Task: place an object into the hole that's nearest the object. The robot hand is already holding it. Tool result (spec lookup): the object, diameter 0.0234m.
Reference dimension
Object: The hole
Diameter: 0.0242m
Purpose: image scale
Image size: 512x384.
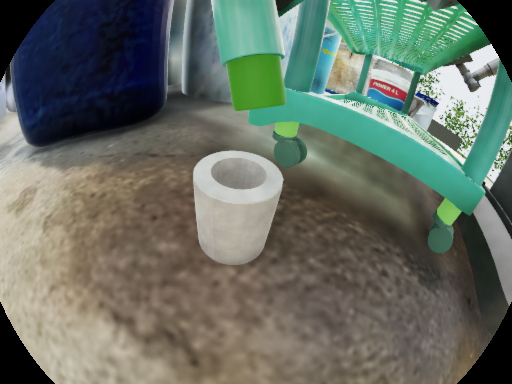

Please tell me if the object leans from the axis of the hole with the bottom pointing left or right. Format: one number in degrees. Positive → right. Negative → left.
17
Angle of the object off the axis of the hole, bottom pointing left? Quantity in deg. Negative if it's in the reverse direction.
-17
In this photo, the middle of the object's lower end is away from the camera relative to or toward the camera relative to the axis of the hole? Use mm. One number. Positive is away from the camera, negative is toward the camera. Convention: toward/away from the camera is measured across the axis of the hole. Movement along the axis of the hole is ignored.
3.0
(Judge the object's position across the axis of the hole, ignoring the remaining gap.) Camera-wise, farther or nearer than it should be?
Farther
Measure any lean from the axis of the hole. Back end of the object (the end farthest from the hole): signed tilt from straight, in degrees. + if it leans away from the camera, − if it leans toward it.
11°
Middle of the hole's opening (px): (239, 171)
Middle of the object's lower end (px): (260, 106)
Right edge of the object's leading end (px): (286, 104)
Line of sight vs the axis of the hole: 57°
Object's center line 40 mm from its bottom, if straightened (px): (278, 4)
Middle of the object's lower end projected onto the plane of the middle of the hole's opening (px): (250, 169)
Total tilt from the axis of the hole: 20°
